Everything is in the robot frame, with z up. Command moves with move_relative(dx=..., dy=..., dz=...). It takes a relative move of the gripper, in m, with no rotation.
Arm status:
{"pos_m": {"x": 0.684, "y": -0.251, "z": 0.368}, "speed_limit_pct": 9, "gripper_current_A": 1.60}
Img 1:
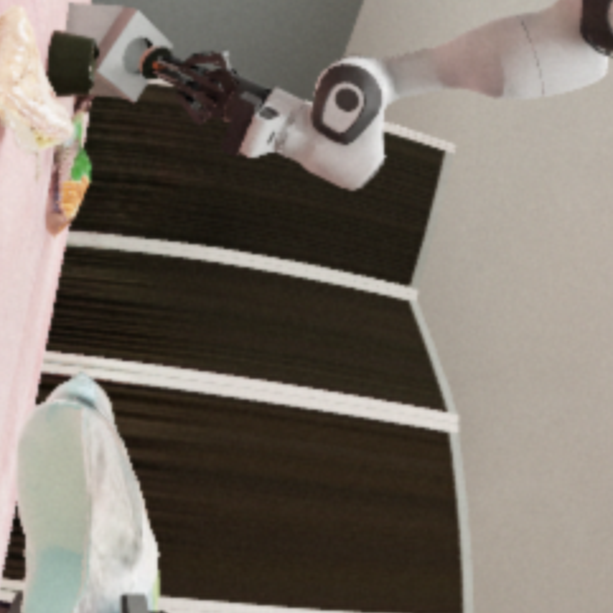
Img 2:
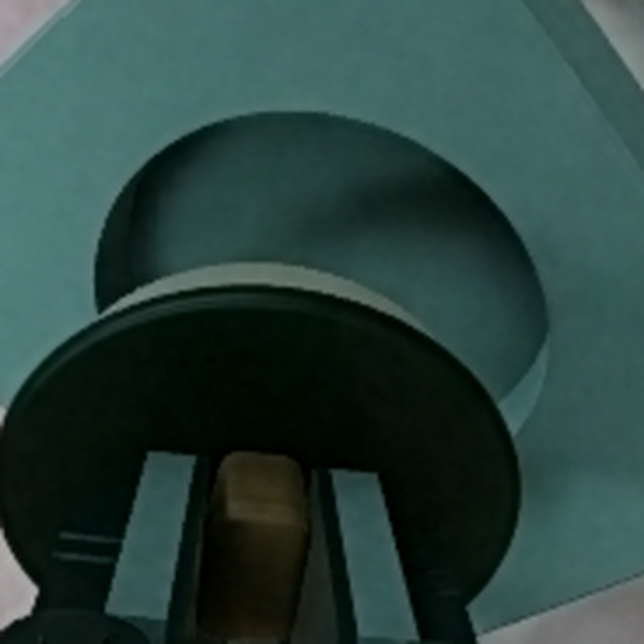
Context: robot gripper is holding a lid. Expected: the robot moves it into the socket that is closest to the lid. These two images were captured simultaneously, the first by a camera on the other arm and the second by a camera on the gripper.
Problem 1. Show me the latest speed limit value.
9%
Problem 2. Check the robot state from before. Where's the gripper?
{"x": 0.684, "y": -0.251, "z": 0.368}
